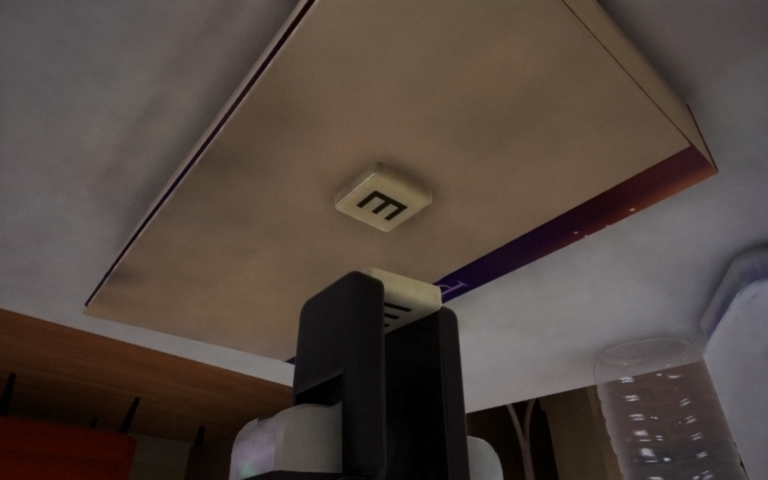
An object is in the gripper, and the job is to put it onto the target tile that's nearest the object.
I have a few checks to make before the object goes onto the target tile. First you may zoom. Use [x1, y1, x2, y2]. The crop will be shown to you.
[210, 90, 510, 390]
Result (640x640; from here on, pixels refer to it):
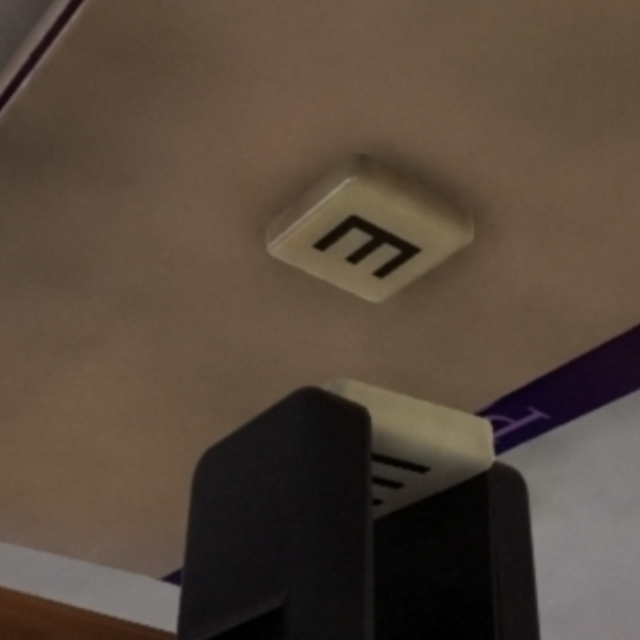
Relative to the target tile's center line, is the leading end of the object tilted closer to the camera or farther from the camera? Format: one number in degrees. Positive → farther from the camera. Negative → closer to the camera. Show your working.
Leading end at (370, 436)
10 mm back along its center line: (370, 525)
If it were straight, that would be at (372, 525)
The difference has a component of 0.0 px closer to the camera
At about 3.85 px/mm, that's 0.0 / 3.85 = 0.0 mm
Its tail end leans asin(0.0 / 10) = 0° that way
Answer: 0
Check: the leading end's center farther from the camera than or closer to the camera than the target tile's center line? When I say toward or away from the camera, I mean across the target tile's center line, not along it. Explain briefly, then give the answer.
Leading end at (370, 436), target tile at (369, 247)
Gap along the axis ≈ 27.7 mm
Pushed straight on, it lands at (367, 230)
Its miss has a component of 17.2 px closer to the camera
Scale that way ≈ 5.04 px/mm
Offset = 17.2 / 5.04 = 3.4 mm
Answer: closer
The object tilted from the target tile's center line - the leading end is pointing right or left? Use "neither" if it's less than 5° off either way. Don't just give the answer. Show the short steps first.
Leading end at (370, 436)
10 mm back along its center line: (370, 525)
If it were straight, that would be at (372, 525)
The difference has a component of 1.3 px left
At about 9.92 px/mm, that's 1.3 / 9.92 = 0.1 mm
Its tail end leans asin(0.1 / 10) = 1° that way, so its leading end points right
Answer: neither
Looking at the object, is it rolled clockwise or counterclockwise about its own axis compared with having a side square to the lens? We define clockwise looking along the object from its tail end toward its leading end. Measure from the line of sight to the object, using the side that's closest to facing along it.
clockwise
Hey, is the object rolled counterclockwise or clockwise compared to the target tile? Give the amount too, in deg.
10° counterclockwise
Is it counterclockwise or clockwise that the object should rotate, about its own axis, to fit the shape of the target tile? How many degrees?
10° clockwise
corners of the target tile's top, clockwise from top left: (259, 254), (358, 173), (481, 240), (379, 309)
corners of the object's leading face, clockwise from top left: (249, 450), (334, 373), (498, 420), (400, 488)
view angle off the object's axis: 63°
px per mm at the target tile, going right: 8.1
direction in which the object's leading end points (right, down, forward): [0.00, -0.84, 0.55]
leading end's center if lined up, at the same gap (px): (372, 450)
